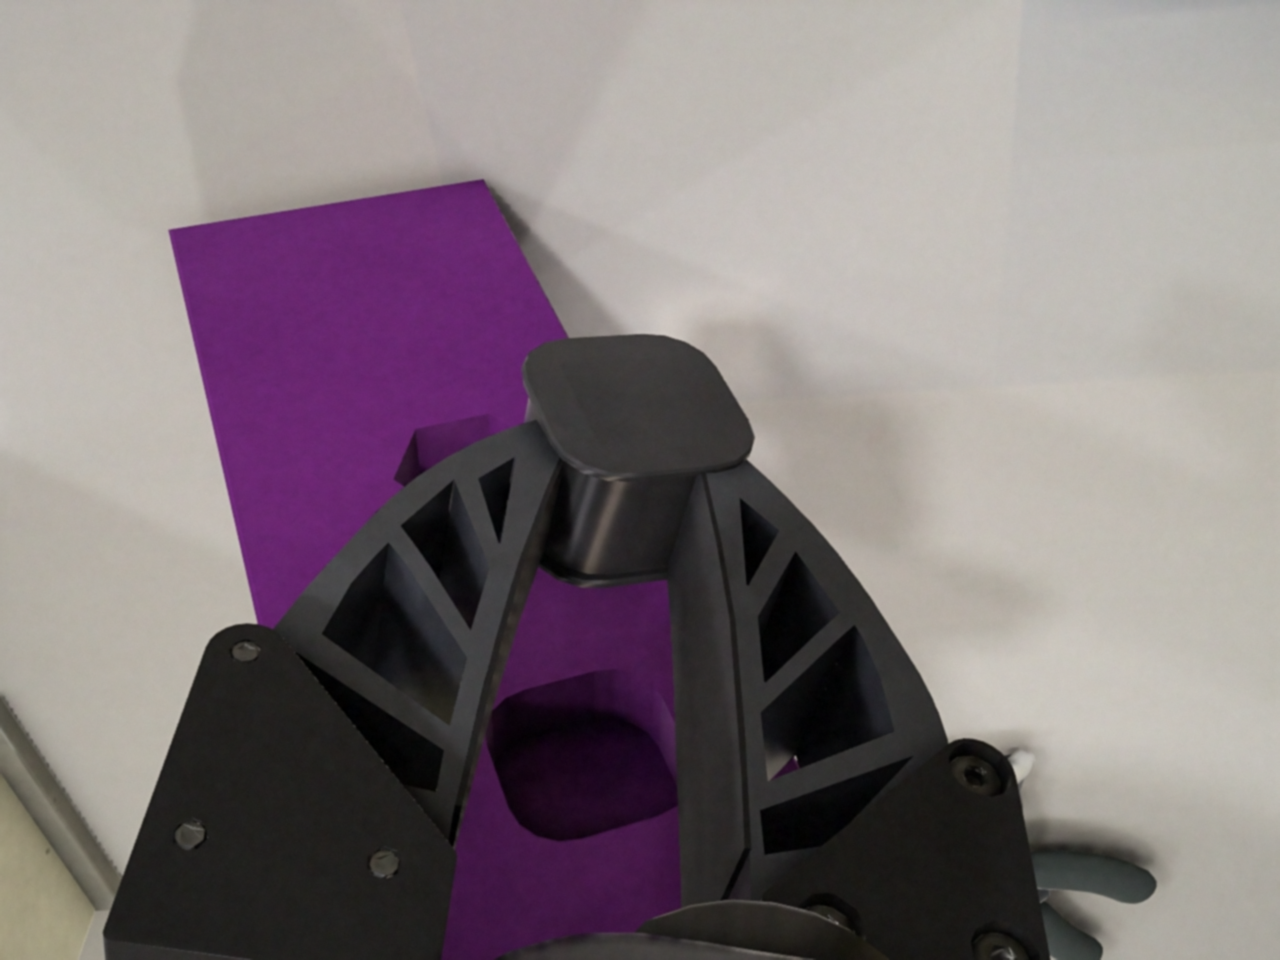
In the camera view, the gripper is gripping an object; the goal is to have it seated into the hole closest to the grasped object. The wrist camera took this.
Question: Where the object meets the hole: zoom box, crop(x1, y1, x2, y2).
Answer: crop(270, 290, 940, 960)
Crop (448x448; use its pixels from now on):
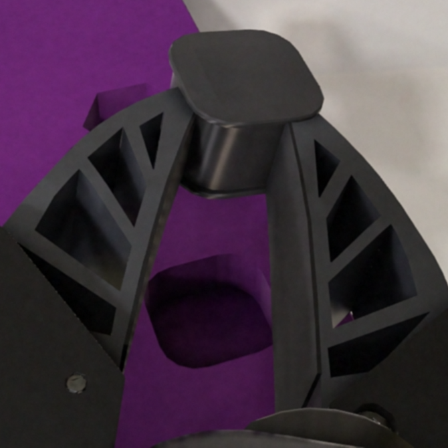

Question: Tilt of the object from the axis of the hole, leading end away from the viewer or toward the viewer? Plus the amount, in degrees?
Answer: toward, 1.1°

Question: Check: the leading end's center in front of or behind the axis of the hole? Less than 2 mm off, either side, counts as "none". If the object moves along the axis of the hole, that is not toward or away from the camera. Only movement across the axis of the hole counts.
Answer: behind

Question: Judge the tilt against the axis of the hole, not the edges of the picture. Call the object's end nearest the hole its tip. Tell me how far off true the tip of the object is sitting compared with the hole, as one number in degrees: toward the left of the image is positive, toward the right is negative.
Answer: 9.6°

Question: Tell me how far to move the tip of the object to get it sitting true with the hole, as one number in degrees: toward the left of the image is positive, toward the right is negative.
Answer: -9.6°

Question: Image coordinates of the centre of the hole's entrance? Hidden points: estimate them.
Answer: (212,307)

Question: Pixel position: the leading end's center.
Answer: (226,152)

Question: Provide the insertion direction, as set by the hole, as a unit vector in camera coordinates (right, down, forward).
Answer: [-0.03, 0.73, 0.68]

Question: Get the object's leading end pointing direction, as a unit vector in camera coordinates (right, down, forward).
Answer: [-0.20, 0.73, 0.65]

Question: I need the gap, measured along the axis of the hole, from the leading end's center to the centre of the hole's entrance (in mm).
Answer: 36 mm

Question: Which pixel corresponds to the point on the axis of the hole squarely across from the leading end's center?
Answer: (214,197)

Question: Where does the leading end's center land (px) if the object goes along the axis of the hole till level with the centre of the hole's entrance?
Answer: (223,263)
